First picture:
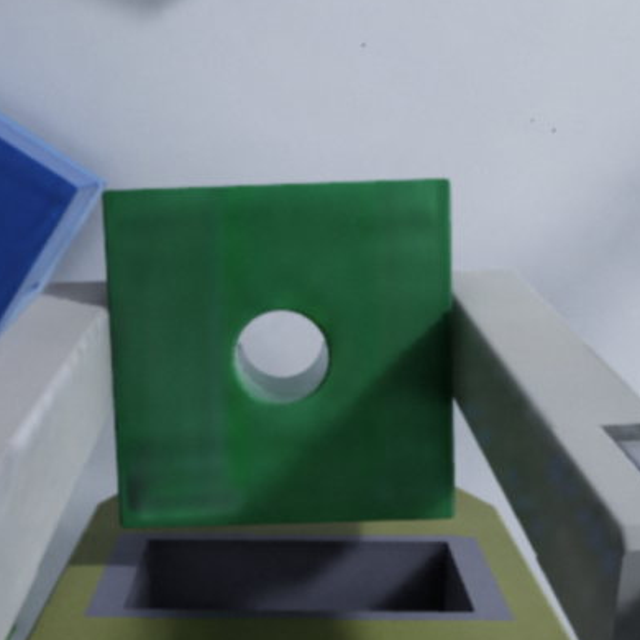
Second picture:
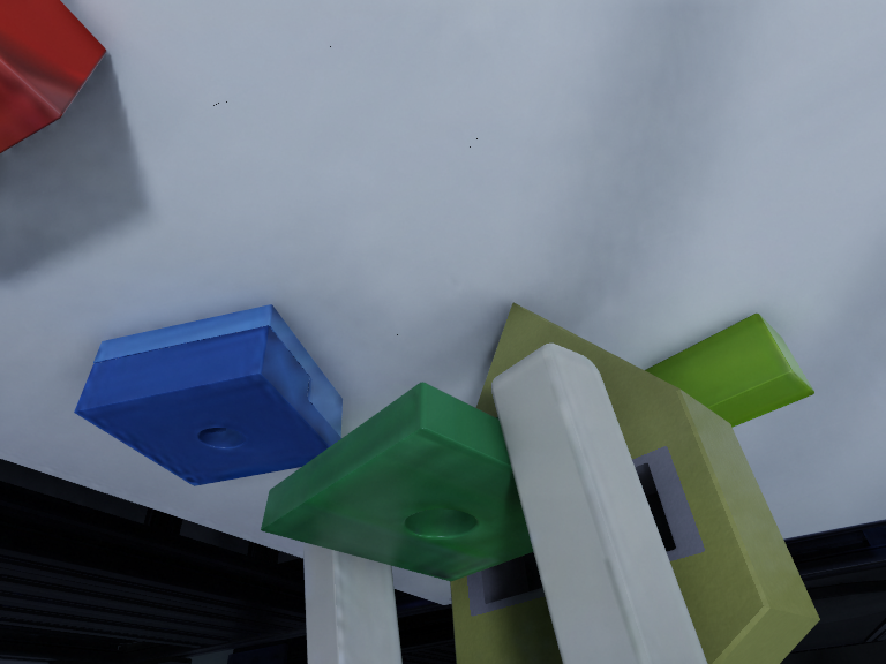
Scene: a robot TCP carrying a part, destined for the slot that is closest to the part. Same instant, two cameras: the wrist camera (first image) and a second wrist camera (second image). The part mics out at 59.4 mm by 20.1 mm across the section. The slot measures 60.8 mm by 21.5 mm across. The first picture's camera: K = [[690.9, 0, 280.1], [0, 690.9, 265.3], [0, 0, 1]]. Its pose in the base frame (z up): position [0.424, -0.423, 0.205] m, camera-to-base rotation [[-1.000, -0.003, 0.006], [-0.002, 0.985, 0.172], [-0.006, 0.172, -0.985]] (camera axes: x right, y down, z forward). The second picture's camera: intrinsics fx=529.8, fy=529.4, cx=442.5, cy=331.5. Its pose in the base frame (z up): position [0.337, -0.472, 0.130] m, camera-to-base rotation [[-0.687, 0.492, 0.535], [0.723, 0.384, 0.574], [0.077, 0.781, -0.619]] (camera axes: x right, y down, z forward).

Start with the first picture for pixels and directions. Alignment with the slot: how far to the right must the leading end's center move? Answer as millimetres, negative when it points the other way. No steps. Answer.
2
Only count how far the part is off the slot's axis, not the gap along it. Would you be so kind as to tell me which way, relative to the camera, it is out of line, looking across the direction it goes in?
Away from the camera
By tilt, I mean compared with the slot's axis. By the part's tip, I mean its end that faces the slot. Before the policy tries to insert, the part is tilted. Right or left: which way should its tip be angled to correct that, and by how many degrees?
Left, 2 degrees
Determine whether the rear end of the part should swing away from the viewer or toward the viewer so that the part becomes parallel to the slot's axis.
Toward
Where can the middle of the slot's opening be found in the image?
(297, 572)
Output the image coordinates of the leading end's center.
(287, 500)
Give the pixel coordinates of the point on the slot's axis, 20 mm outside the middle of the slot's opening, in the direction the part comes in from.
(298, 473)
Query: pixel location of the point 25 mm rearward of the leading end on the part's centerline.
(282, 372)
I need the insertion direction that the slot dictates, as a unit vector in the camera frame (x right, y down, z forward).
[0.00, 0.99, 0.17]
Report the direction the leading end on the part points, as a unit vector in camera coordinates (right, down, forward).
[0.03, 1.00, 0.08]
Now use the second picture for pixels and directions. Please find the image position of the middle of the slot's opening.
(560, 538)
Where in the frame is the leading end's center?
(524, 516)
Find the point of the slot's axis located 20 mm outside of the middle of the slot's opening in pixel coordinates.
(513, 525)
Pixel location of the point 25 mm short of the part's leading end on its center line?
(455, 489)
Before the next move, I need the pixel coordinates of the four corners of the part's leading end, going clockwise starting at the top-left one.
(450, 514), (608, 439), (627, 518), (451, 582)
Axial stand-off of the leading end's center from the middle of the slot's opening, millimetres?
12 mm
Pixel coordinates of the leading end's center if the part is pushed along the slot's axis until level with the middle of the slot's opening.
(551, 524)
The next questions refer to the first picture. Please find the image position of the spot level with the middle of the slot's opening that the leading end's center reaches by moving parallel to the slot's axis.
(286, 558)
